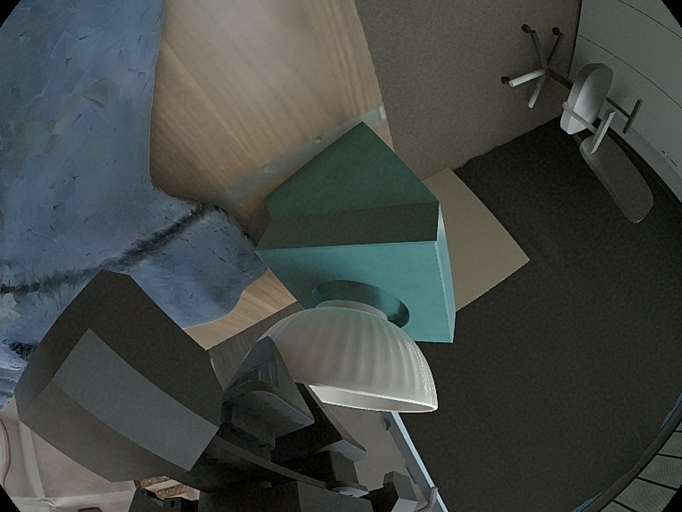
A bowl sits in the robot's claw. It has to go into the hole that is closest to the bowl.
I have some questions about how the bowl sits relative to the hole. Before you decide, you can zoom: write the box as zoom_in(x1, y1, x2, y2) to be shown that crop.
zoom_in(250, 230, 450, 430)
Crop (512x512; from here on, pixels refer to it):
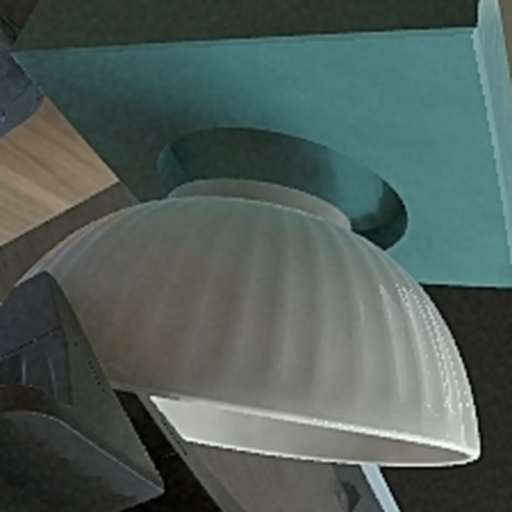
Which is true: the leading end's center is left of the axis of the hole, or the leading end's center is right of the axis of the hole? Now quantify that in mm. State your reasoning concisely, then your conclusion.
Leading end at (258, 219), hole at (280, 202)
Gap along the axis ≈ 8.2 mm
Pushed straight in, it lands at (265, 196)
Its miss has a component of 15.9 px left
Scale that way ≈ 3.25 px/mm
Offset = 15.9 / 3.25 = 4.9 mm
Final answer: 4.9 mm left
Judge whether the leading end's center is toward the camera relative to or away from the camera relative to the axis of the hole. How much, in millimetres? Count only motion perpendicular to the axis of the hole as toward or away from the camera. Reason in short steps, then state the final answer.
Leading end at (258, 219), hole at (280, 202)
Gap along the axis ≈ 8.2 mm
Pushed straight in, it lands at (265, 196)
Its miss has a component of 1.9 px toward the camera
Scale that way ≈ 1.45 px/mm
Offset = 1.9 / 1.45 = 1.3 mm
Final answer: 1.3 mm toward
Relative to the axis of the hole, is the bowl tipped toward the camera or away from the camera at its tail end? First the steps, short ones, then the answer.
If it were straight, the bowl would be seen about 65° from end-on
It's seen about 69° from end-on
Its tail end leans 69 - 65 = 4° away from the camera, so its leading end points toward the camera
Final answer: Away
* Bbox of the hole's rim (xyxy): [157, 127, 407, 259]
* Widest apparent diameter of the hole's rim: 258 px
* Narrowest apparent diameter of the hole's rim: 117 px
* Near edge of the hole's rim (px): (300, 137)
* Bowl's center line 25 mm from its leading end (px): (244, 298)
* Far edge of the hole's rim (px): (264, 249)
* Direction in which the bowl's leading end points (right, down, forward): [0.18, -0.82, 0.54]
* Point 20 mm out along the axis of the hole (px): (263, 260)
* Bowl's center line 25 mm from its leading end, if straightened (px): (235, 294)
